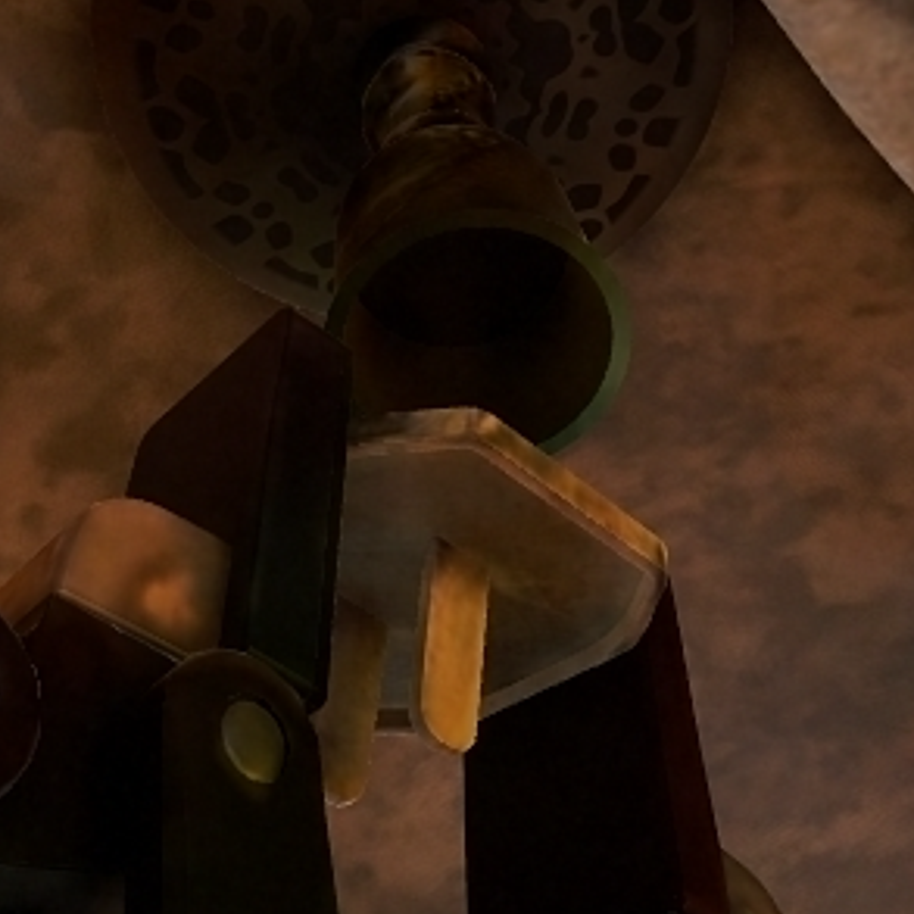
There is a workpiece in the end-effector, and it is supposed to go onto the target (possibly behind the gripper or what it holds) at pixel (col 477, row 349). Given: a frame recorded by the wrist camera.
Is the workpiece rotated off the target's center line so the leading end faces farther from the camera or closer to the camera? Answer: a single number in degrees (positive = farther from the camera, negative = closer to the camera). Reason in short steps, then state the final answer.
Leading end at [408, 571]
10 mm back along its center line: [395, 672]
If it were straight, that would be at [416, 653]
The difference has a component of 19.0 px farther from the camera
At about 9.32 px/mm, that's 19.0 / 9.32 = 2.0 mm
Its back end leans asin(2.0 / 10) = 12° that way, so its leading end points closer to the camera
Answer: -12

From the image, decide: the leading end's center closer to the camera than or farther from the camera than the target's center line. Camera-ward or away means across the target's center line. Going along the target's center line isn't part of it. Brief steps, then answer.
Leading end at [408, 571], target at [477, 349]
Gap along the axis ≈ 18.8 mm
Pushed straight on, it lands at [395, 445]
Its miss has a component of 83.2 px farther from the camera
Scale that way ≈ 8.68 px/mm
Offset = 83.2 / 8.68 = 9.6 mm
Answer: farther

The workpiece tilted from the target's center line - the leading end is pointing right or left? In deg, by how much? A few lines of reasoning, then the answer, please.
Leading end at [408, 571]
10 mm back along its center line: [395, 672]
If it were straight, that would be at [416, 653]
The difference has a component of 24.3 px left
At about 12.38 px/mm, that's 24.3 / 12.38 = 2.0 mm
Its back end leans asin(2.0 / 10) = 12° that way, so its leading end points right
Answer: right, 12°

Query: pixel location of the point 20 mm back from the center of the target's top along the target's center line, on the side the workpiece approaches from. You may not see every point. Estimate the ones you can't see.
[503, 475]

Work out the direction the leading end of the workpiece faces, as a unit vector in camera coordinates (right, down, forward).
[0.11, -0.66, 0.75]

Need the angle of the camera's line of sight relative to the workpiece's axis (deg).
54°

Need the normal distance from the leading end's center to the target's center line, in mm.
13.2 mm
